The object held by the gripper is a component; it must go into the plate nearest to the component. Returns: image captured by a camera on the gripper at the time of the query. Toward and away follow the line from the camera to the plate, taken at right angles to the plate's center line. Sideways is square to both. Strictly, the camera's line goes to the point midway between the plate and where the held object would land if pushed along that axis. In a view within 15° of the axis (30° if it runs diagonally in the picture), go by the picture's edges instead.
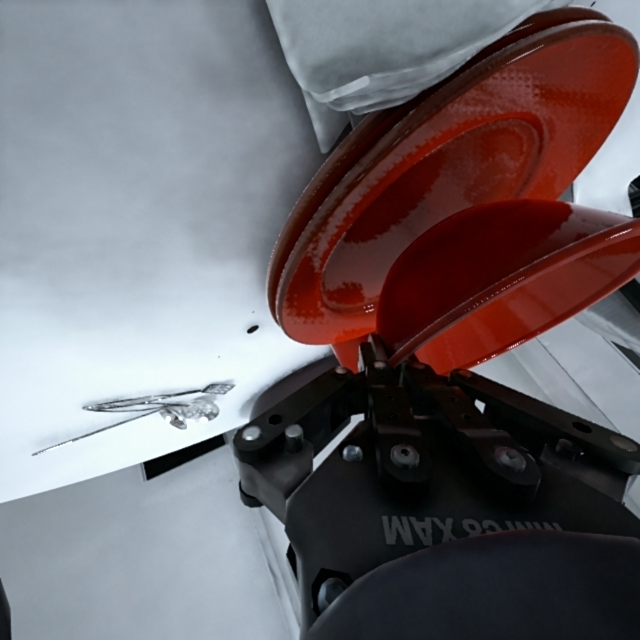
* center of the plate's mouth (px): [433, 257]
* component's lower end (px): [444, 262]
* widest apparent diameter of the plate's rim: 417 px
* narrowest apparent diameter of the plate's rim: 139 px
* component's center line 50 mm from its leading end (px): [489, 319]
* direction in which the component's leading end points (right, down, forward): [-0.33, -0.81, 0.48]
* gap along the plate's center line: 14.8 mm
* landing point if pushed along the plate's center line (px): [432, 247]

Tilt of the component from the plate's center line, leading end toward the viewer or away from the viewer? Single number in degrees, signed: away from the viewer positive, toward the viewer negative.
9

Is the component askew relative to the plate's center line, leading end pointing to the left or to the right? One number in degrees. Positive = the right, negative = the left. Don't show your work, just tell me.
1

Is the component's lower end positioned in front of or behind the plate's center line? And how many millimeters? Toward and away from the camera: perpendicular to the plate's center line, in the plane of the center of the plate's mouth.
Unclear from this view: probably between 26.0 mm in front and 16.0 mm in front. I'd look again from closer, or from another side.
